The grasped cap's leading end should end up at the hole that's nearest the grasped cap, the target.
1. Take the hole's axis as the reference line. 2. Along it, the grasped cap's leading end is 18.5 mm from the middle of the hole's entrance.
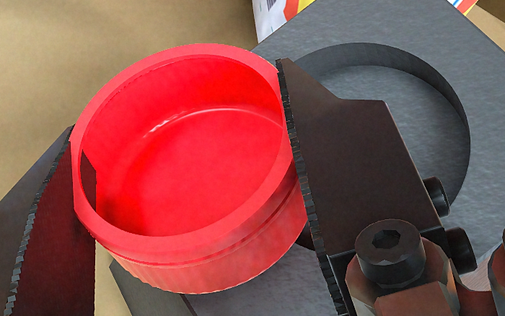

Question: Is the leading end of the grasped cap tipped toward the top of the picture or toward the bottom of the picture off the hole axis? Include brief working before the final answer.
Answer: Leading end at (209, 193)
10 mm back along its center line: (191, 163)
If it were straight, that would be at (190, 175)
The difference has a component of 11.5 px toward the top of the picture
At about 5.68 px/mm, that's 11.5 / 5.68 = 2.0 mm
Its rear end leans asin(2.0 / 10) = 12° that way, so its leading end points toward the bottom of the picture
Answer: Down
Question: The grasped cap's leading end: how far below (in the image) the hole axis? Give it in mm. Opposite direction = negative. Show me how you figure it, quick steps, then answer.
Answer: Leading end at (209, 193), hole at (349, 143)
Gap along the axis ≈ 18.5 mm
Pushed straight in, it lands at (238, 222)
Its miss has a component of 66.2 px toward the bottom of the picture
Scale that way ≈ 4.89 px/mm
Offset = 66.2 / 4.89 = 13.5 mm
Answer: +13.5
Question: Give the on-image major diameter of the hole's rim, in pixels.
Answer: 231
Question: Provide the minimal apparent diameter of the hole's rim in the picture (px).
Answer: 212
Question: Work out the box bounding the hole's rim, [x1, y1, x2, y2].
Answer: [240, 42, 470, 256]
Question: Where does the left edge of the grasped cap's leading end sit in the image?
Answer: (108, 204)
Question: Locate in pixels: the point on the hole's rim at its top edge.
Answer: (339, 44)
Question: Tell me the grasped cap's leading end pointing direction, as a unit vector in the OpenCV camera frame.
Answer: [0.31, 0.60, 0.74]
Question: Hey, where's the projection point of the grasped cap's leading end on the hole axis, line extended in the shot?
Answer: (332, 105)
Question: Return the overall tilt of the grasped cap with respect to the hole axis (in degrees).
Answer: 12
